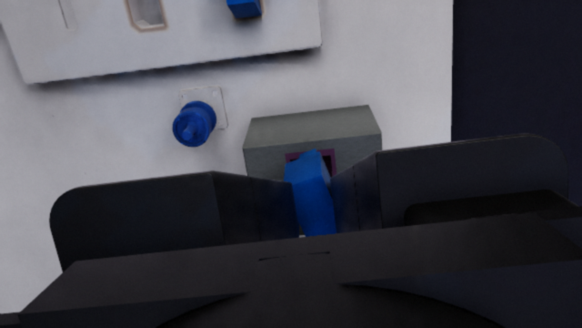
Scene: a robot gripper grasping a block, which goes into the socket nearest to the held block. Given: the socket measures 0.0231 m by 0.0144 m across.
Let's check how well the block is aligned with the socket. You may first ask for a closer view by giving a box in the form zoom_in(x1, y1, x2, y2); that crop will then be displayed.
zoom_in(230, 90, 420, 280)
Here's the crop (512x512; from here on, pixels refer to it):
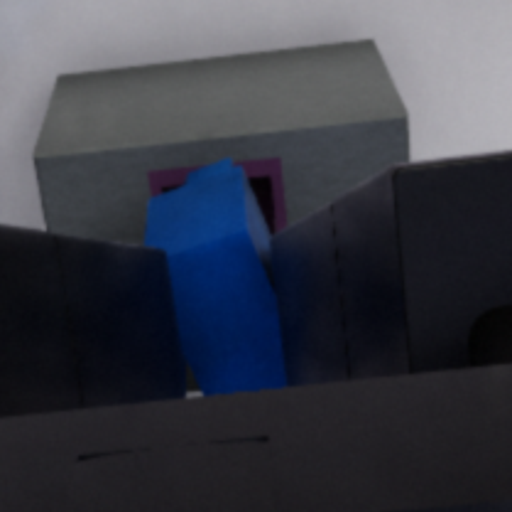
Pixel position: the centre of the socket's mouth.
x=225, y=261
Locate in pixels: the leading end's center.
x=225, y=223
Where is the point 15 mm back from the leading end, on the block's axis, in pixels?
x=227, y=278
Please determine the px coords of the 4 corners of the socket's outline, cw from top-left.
x=161, y=187, x=271, y=175, x=286, y=331, x=182, y=341
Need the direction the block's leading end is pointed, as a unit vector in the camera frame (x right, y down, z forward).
[0.03, -0.41, 0.91]
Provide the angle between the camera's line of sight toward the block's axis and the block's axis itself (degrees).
25.6°
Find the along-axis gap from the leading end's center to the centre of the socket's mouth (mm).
2.9 mm
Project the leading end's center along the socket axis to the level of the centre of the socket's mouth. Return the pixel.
x=224, y=213
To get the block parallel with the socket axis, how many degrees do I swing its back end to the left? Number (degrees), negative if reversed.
-0.4
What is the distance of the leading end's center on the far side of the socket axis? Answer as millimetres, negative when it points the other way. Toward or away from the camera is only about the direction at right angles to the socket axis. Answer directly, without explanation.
-6.9
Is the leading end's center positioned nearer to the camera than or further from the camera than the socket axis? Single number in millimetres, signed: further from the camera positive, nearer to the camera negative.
-6.9
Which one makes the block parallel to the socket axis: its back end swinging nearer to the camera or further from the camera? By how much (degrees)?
Nearer, 0.8°
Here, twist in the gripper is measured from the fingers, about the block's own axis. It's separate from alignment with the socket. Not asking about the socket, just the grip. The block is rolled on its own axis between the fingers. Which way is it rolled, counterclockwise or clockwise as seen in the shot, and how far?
Counterclockwise, 14.3°
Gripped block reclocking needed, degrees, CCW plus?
-14.3°
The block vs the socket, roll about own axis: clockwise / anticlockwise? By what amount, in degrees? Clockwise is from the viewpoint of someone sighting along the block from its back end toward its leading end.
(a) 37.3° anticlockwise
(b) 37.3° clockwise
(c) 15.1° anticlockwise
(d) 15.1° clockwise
c
